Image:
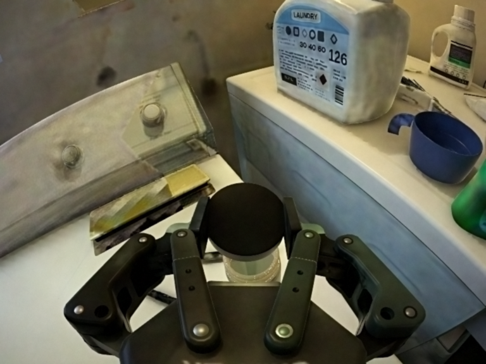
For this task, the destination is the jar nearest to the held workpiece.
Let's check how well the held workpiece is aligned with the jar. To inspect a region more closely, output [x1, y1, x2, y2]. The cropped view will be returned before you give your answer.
[180, 180, 320, 320]
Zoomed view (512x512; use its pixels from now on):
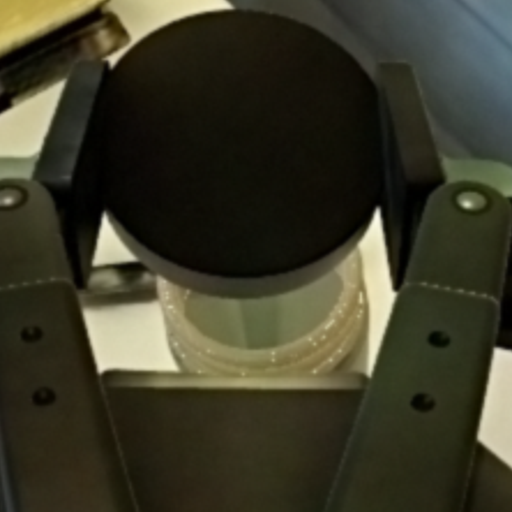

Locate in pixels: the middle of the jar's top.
[258, 269]

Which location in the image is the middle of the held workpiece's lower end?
[239, 164]

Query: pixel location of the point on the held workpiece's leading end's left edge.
[96, 185]

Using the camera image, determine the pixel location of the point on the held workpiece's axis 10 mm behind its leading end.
[239, 140]

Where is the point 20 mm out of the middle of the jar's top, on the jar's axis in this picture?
[248, 217]

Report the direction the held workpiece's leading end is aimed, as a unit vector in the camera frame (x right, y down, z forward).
[0.00, 0.57, 0.82]

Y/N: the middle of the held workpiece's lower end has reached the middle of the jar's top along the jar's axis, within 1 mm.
No

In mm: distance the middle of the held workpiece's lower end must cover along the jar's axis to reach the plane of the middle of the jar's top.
37.0 mm

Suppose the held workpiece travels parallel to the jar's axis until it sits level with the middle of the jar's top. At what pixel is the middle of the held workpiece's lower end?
[259, 269]

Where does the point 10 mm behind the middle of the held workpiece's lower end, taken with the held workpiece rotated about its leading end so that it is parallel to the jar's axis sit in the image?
[232, 129]

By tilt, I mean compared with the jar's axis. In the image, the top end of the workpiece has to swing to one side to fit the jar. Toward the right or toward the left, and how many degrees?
Toward the left, 5°

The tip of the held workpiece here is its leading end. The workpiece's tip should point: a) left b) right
b

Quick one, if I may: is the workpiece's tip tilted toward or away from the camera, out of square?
Away

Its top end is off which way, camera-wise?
Toward the camera.
